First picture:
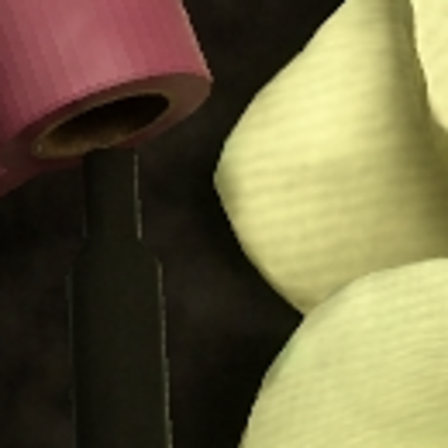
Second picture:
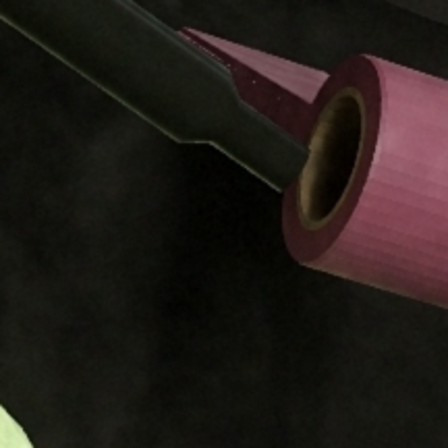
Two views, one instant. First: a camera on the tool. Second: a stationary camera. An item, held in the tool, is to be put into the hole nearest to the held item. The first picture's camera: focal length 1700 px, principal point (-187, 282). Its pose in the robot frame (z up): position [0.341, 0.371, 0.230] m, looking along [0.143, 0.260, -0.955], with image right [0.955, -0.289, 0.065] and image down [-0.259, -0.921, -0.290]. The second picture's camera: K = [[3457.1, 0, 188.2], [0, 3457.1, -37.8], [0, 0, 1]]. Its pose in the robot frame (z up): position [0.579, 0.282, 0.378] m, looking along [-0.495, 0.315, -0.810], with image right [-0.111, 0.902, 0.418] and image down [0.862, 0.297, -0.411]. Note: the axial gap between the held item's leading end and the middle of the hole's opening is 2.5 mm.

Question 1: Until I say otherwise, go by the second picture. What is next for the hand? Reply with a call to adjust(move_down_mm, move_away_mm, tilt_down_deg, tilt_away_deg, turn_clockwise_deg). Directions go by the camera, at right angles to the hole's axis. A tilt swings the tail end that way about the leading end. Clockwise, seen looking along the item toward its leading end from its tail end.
adjust(-2.5, -3.2, 17, -6, 0)
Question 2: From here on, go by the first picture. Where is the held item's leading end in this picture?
(108, 157)
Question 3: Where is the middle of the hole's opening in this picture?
(104, 125)
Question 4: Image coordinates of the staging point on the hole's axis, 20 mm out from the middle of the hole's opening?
(166, 293)
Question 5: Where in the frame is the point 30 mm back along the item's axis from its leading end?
(120, 417)
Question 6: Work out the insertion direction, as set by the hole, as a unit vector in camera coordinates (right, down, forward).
[-0.29, -0.92, 0.26]
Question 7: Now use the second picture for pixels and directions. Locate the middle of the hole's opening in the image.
(330, 158)
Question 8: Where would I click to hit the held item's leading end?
(294, 169)
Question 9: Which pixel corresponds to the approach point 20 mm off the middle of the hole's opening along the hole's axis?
(171, 108)
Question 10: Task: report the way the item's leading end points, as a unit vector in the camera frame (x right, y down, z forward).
[0.80, 0.57, 0.19]
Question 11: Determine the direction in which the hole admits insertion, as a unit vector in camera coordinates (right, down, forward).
[0.90, 0.30, 0.31]
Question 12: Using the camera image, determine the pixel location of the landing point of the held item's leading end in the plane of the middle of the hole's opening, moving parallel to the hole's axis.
(314, 176)
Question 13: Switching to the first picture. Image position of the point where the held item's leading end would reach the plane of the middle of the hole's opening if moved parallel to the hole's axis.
(101, 137)
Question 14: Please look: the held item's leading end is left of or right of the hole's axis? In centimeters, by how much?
Left, 0.08 cm
